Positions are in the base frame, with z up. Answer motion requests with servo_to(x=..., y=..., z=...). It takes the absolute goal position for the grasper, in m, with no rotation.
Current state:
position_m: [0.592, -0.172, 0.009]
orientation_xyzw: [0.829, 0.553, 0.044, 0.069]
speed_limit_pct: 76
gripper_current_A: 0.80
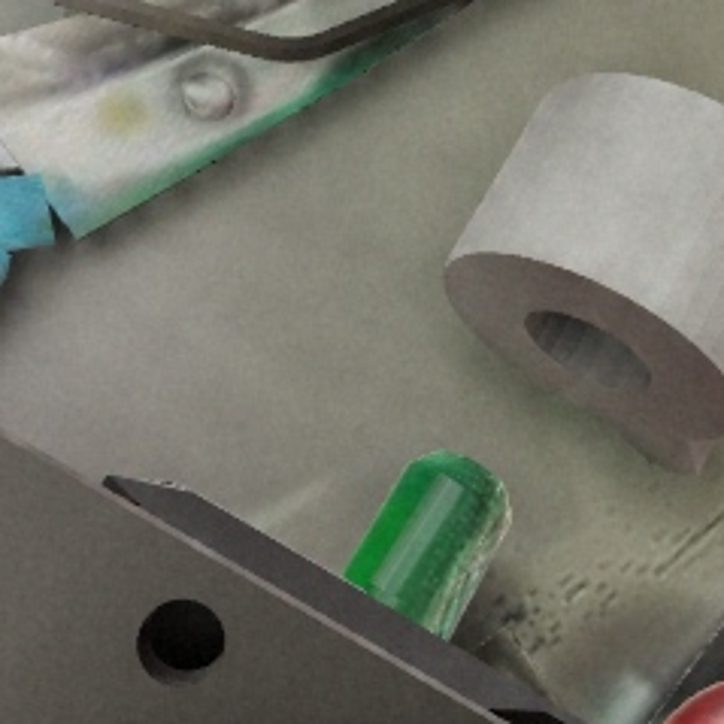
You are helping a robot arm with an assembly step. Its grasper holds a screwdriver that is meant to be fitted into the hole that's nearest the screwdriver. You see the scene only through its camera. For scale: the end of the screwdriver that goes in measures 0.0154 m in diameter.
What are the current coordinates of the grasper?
[0.592, -0.172, 0.009]
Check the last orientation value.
[0.829, 0.553, 0.044, 0.069]
